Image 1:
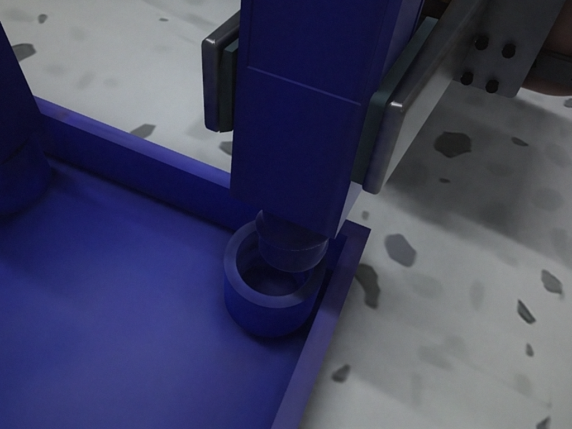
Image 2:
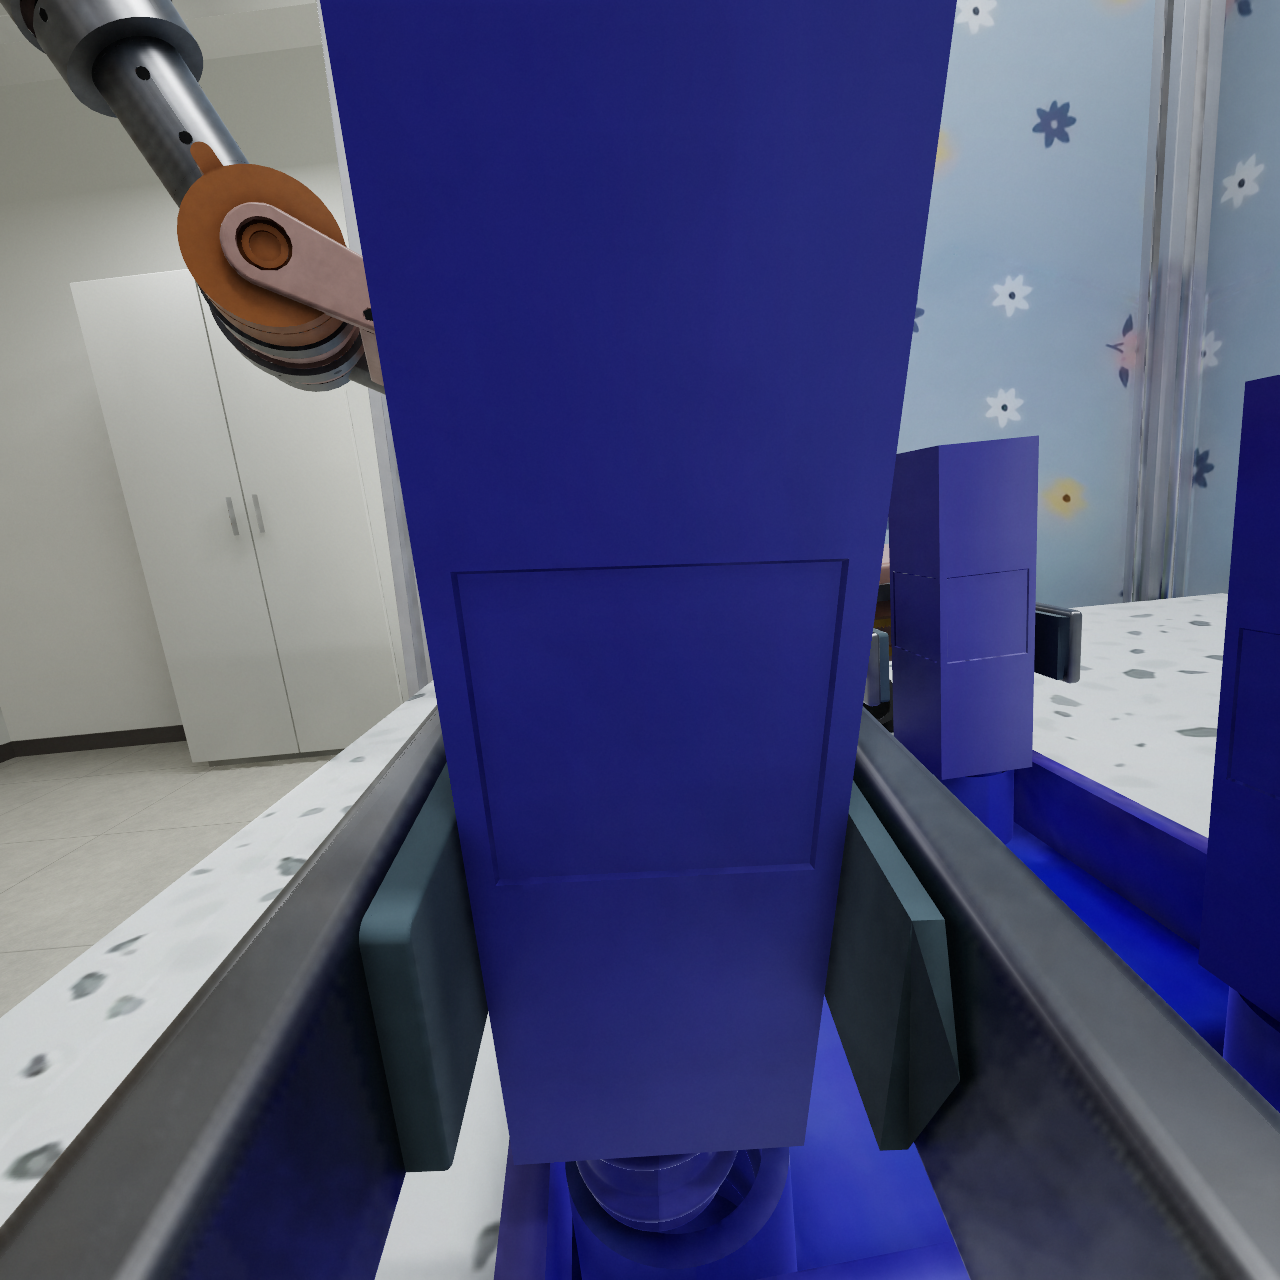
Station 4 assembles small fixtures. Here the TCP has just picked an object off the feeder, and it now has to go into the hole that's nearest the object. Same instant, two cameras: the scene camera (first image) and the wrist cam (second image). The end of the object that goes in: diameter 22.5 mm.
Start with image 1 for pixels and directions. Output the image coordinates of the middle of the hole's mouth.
[275, 259]
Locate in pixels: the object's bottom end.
[290, 248]
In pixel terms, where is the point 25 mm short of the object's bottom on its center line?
[302, 187]
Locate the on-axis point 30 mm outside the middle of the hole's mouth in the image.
[284, 205]
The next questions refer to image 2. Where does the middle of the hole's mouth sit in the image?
[675, 1138]
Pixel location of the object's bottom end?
[653, 1142]
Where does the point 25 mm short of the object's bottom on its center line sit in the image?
[650, 1020]
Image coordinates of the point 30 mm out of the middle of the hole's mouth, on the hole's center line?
[655, 960]
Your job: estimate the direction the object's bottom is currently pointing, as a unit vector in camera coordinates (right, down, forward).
[0.02, 0.92, 0.39]
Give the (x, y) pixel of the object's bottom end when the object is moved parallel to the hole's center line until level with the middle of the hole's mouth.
[656, 1167]
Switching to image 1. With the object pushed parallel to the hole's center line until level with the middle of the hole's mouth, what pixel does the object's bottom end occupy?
[289, 255]
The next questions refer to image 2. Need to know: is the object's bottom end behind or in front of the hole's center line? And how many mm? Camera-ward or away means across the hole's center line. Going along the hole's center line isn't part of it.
4 mm in front
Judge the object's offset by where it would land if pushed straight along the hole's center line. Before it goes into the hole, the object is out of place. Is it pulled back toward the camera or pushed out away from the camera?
Pulled back
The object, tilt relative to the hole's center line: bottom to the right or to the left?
Left
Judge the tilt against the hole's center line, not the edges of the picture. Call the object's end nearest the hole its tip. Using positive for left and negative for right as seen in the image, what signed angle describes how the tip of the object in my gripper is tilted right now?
3.7°
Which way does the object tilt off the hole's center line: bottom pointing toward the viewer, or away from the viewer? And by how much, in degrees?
12.1° away
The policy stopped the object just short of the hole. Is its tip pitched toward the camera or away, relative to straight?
Its tip is pitched away from the camera.
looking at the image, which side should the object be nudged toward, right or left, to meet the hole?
right
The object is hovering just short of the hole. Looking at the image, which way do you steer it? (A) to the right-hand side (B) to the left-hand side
A
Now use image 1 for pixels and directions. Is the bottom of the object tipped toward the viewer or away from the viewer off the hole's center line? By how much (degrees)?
12.6° toward
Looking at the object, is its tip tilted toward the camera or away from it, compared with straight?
toward
